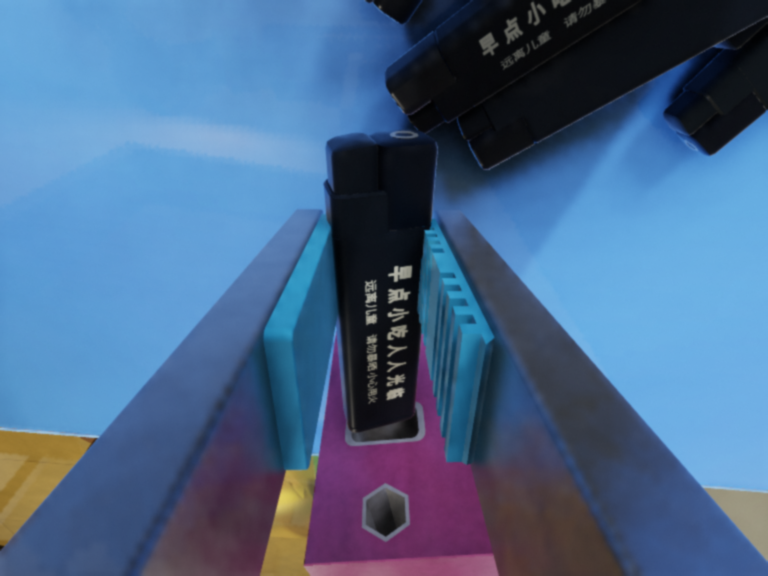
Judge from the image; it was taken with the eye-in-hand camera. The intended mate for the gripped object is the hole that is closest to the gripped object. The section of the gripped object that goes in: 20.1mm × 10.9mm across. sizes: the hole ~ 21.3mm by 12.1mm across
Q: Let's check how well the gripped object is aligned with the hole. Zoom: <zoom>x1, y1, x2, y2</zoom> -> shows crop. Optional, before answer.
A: <zoom>170, 140, 520, 490</zoom>
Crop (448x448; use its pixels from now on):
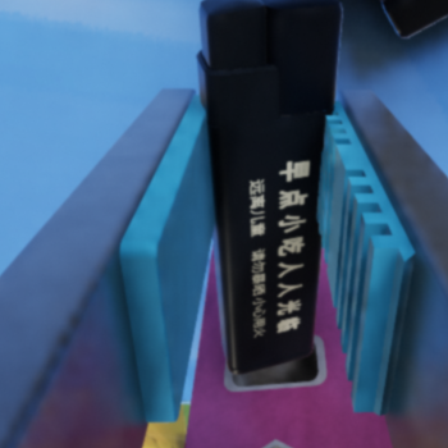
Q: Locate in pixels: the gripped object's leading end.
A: (267, 348)
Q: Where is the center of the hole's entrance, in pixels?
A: (274, 361)
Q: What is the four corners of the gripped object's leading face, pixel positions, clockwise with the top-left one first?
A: (220, 339), (300, 320), (315, 356), (230, 379)
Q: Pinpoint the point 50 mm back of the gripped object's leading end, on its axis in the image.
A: (266, 168)
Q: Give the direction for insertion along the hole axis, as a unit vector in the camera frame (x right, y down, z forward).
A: [0.13, 0.79, 0.59]
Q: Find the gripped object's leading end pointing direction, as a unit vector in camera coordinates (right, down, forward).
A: [-0.01, 0.81, 0.58]
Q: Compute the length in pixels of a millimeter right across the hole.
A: 4.0
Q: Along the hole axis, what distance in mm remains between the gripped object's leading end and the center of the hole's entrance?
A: 9.9 mm
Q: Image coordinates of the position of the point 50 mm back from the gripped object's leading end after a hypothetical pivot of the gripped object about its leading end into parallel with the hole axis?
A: (227, 174)
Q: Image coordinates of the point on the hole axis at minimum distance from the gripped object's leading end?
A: (269, 337)
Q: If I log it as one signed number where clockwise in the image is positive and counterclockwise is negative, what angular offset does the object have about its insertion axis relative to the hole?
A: -16.5°
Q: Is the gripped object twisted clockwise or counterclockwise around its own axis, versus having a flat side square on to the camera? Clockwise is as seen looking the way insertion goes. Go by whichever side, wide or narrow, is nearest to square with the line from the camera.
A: Counterclockwise
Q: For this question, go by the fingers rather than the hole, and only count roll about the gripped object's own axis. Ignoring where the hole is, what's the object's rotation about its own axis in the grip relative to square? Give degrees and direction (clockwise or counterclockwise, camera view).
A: 16.0° counterclockwise
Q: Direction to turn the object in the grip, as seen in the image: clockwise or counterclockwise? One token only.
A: clockwise
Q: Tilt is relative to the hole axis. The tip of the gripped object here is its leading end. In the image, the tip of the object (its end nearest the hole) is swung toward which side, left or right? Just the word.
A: left
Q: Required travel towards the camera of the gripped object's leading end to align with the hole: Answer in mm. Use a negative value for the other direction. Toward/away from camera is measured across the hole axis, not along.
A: -2.6
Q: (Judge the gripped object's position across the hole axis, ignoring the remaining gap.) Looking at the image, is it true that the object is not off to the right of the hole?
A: Yes
